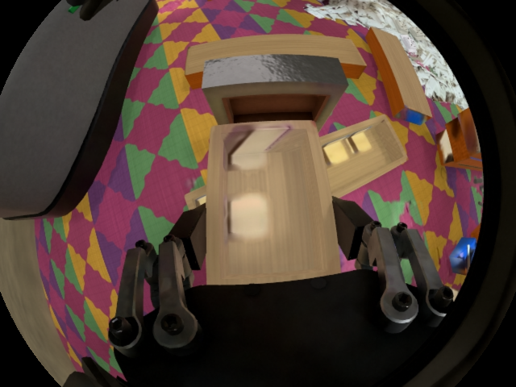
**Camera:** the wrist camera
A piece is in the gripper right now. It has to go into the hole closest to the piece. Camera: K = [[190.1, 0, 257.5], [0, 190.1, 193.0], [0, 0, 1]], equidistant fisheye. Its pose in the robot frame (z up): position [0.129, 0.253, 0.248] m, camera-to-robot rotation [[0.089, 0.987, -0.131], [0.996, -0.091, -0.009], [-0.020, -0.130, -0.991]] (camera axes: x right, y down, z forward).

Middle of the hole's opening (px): x=275, y=109
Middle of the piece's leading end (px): x=263, y=137
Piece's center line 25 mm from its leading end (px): x=265, y=164
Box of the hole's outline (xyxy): [226, 96, 326, 124]
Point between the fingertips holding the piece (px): x=267, y=196
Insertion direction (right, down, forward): [-0.06, -0.99, 0.13]
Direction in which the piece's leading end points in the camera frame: [-0.05, -0.95, 0.32]
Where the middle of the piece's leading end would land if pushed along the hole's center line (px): x=260, y=107
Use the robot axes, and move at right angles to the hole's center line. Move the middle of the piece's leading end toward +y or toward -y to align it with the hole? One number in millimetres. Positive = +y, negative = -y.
12.9
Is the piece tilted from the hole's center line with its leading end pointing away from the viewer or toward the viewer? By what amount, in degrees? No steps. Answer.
11.2 degrees away
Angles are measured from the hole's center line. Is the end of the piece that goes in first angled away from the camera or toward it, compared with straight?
away
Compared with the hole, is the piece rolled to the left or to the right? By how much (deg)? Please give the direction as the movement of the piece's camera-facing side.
0.2 degrees left
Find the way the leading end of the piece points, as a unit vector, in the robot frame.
[-0.98, 0.03, -0.19]
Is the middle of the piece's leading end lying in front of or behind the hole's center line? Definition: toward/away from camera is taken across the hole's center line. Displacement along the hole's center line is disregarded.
In front
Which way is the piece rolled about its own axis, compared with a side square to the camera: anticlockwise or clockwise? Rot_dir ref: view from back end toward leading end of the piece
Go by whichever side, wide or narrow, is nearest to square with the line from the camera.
Clockwise
